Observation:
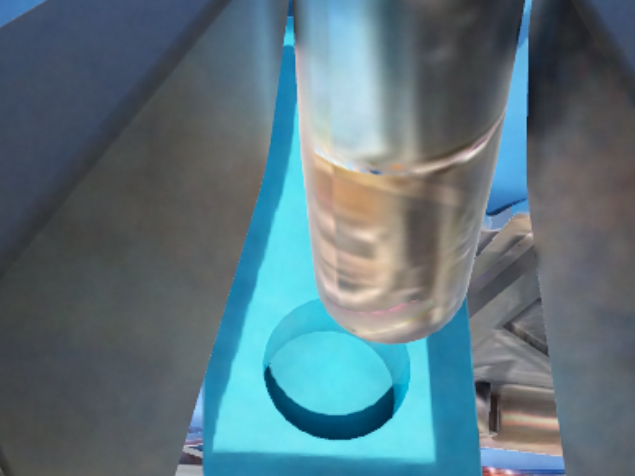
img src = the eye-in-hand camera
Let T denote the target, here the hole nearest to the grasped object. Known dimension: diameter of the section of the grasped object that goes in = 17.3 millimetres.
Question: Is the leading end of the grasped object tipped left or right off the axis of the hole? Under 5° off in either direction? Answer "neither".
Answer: right
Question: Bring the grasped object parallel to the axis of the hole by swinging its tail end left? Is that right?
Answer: no
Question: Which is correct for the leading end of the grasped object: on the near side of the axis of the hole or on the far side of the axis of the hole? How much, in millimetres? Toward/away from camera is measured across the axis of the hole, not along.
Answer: far side, 3.4 mm
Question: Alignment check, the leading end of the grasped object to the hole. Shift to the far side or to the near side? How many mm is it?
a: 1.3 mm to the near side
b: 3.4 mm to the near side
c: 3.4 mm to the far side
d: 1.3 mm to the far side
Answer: b
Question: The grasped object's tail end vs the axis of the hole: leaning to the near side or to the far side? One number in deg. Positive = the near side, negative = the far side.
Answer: -1
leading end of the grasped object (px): (391, 276)
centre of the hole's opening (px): (337, 366)
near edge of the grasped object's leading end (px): (366, 345)
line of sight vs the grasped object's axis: 23°
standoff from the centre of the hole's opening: 29.9 mm
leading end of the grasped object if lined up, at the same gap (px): (360, 296)
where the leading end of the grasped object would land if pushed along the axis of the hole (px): (362, 350)
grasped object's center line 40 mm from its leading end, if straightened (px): (455, 111)
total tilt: 7°
